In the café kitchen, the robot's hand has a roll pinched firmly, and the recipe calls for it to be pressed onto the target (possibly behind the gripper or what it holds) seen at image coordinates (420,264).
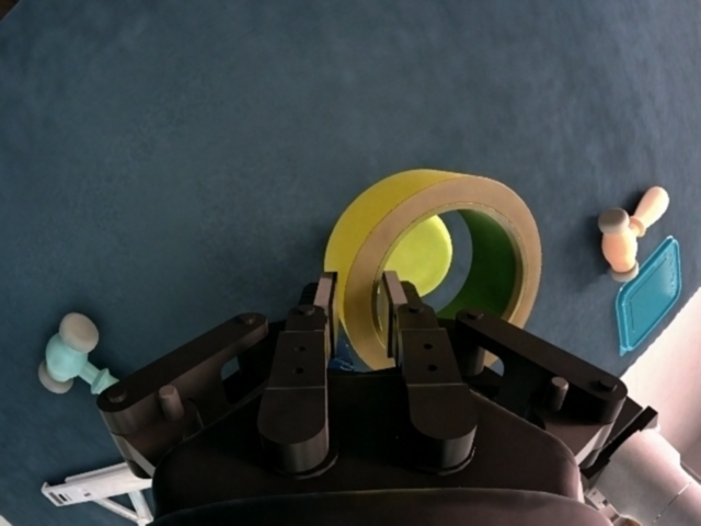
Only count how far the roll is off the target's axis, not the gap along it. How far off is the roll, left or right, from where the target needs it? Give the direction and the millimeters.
4.3 mm left
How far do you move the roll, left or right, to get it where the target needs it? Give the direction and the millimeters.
4.3 mm right
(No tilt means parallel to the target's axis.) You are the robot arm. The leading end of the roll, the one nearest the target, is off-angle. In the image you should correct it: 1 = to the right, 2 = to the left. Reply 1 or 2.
1
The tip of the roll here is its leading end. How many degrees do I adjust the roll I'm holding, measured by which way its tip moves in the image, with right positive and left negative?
3°
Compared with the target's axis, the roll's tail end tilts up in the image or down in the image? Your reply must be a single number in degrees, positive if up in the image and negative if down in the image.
-2
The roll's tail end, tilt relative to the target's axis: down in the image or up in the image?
down
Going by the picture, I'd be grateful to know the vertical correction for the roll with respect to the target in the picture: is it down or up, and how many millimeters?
Down, 3.2 mm
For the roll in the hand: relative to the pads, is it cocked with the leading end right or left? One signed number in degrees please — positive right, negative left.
-13
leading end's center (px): (415, 260)
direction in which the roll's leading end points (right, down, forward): [-0.22, -0.29, 0.93]
